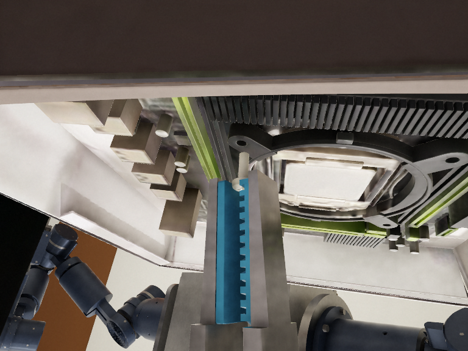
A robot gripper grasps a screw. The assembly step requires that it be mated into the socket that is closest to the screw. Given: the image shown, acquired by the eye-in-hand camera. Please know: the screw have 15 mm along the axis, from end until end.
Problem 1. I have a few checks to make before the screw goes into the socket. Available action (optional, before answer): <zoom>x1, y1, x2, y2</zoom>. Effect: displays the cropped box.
<zoom>190, 120, 290, 220</zoom>
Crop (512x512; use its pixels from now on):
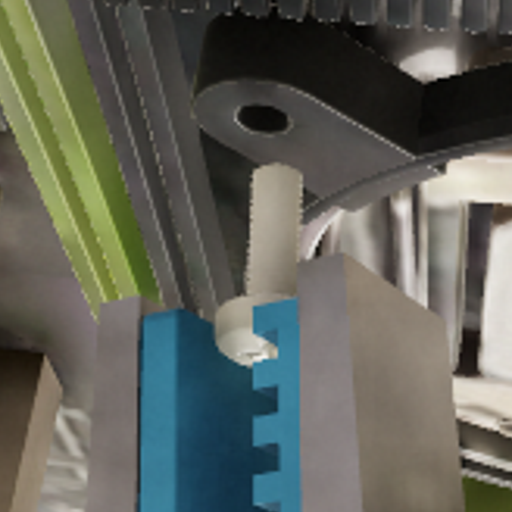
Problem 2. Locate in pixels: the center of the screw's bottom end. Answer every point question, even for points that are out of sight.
(277, 172)
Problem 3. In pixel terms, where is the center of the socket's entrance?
(262, 120)
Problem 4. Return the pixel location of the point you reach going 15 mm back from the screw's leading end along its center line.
(270, 351)
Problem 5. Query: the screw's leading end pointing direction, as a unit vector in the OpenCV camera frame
[0.05, -0.91, 0.42]
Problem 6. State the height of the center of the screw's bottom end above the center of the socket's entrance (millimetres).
5.5 mm
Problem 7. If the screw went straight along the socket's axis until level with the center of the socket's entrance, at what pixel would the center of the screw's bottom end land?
(287, 111)
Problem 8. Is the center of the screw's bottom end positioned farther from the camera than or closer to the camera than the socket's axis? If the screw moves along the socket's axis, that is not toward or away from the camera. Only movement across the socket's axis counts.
Closer
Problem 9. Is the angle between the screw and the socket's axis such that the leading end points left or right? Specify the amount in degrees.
Left, 6 degrees
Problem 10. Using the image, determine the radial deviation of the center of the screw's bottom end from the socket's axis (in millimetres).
2.7 mm
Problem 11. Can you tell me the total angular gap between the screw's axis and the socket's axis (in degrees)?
6 degrees
